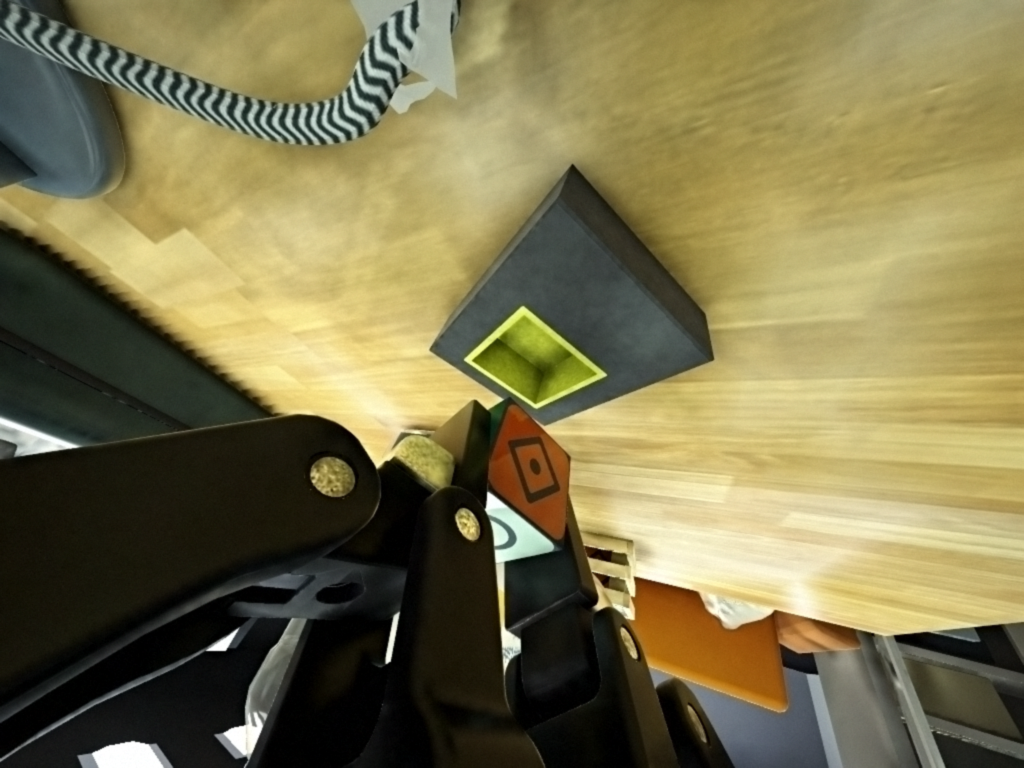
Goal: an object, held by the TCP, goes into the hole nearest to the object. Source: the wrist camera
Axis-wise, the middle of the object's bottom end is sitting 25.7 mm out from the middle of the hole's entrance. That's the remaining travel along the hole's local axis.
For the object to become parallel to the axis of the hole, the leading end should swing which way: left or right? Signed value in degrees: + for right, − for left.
0
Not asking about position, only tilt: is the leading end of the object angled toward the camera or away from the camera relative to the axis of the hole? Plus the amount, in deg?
away, 16°
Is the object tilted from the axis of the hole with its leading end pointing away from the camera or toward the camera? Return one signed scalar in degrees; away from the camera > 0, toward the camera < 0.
+16
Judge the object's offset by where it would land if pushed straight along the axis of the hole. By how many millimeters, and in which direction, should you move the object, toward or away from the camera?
10.4 mm toward the camera
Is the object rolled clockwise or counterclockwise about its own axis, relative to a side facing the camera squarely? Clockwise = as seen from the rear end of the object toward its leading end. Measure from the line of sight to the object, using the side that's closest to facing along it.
clockwise
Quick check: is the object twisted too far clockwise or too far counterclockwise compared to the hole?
clockwise
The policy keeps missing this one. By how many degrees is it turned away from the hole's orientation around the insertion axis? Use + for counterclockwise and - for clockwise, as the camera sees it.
-6°
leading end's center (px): [507, 444]
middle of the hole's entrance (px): [530, 367]
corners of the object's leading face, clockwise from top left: [448, 433], [509, 395], [571, 456], [506, 482]
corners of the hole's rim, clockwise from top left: [471, 360], [524, 314], [597, 374], [535, 404]
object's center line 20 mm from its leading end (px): [491, 498]
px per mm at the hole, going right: 2.9
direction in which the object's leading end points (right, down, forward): [0.21, -0.58, 0.79]
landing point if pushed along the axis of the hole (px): [526, 384]
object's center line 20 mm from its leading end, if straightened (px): [489, 506]
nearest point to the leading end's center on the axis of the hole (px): [511, 430]
